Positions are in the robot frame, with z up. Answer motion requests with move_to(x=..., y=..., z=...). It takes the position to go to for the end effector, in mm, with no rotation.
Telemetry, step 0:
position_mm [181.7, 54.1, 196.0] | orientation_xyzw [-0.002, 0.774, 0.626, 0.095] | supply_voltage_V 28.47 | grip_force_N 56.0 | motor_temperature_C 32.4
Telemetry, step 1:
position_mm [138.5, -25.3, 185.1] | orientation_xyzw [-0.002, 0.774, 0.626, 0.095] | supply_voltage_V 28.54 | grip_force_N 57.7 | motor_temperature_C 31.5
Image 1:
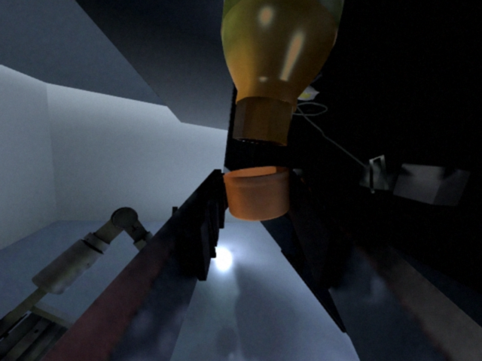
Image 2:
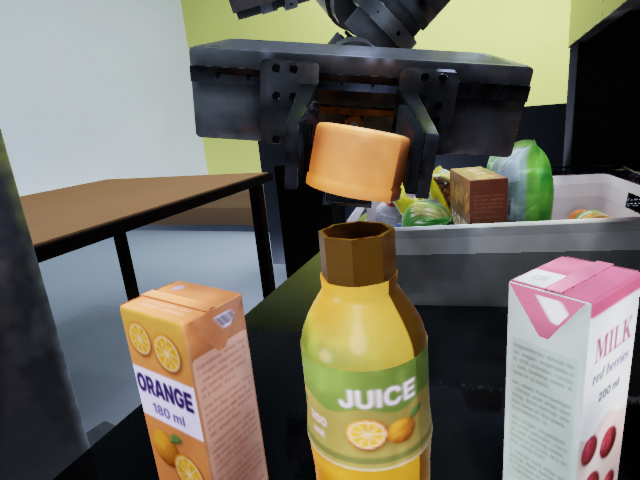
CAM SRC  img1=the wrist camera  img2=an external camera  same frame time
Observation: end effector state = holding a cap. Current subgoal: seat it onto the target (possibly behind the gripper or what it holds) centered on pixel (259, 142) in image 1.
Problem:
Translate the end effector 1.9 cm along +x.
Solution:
move_to(x=157.5, y=-25.3, z=185.1)
